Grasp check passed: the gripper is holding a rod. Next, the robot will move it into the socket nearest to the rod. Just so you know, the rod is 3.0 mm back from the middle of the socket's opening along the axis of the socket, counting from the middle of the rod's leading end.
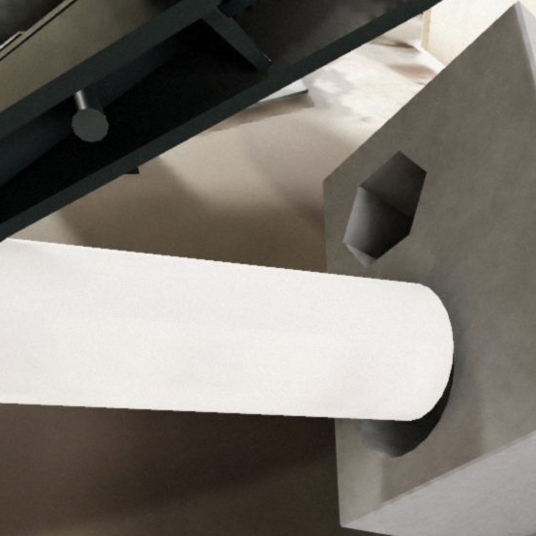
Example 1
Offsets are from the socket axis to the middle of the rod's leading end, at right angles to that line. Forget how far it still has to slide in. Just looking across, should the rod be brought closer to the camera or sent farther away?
farther away

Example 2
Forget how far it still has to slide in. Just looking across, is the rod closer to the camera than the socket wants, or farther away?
closer

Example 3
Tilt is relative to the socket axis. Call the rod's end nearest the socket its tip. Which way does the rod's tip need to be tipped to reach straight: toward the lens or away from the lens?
Away from the lens, by 2°.

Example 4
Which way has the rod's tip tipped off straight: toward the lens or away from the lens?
Toward the lens, by 2°.

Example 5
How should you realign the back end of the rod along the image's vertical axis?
Tilt it up

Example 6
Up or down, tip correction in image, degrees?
Down 15°
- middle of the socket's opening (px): (400, 386)
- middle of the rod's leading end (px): (413, 352)
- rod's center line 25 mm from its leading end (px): (278, 342)
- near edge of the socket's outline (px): (446, 405)
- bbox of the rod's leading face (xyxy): [376, 284, 455, 420]
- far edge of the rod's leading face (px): (377, 339)
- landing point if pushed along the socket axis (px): (425, 357)
